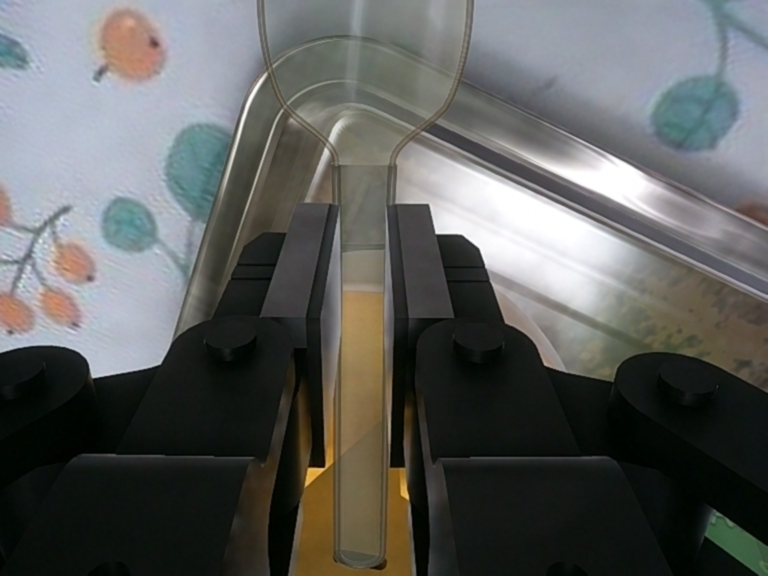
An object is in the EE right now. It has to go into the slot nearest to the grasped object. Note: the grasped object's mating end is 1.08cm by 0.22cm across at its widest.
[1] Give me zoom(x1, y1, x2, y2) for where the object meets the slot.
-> zoom(270, 416, 430, 576)
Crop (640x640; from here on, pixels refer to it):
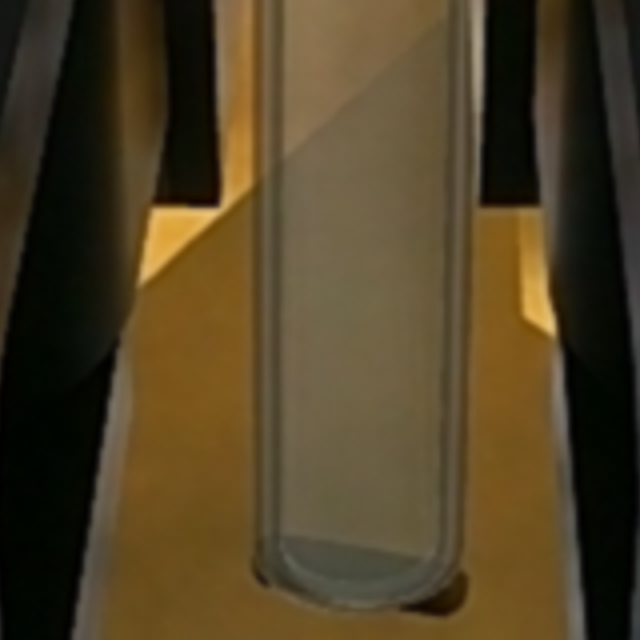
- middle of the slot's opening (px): (359, 573)
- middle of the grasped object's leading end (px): (359, 607)
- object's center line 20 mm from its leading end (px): (362, 318)
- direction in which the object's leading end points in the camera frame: [-0.02, 0.89, 0.45]
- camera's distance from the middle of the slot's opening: 15.9 cm
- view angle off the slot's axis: 37°
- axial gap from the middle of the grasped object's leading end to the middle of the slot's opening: 0.0065 m
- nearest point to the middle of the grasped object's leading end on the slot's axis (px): (360, 496)
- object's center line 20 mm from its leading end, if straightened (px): (364, 340)
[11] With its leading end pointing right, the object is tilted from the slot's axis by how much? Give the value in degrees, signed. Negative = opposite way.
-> 0
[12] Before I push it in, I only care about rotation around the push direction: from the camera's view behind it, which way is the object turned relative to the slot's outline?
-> Counterclockwise
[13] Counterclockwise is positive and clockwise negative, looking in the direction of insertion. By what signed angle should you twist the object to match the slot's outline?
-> -12°
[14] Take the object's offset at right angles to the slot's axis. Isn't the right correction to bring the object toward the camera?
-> No
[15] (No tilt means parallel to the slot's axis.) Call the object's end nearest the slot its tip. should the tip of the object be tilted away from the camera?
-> yes
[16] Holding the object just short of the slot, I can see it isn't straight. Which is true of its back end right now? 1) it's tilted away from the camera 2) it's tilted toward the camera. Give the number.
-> 1
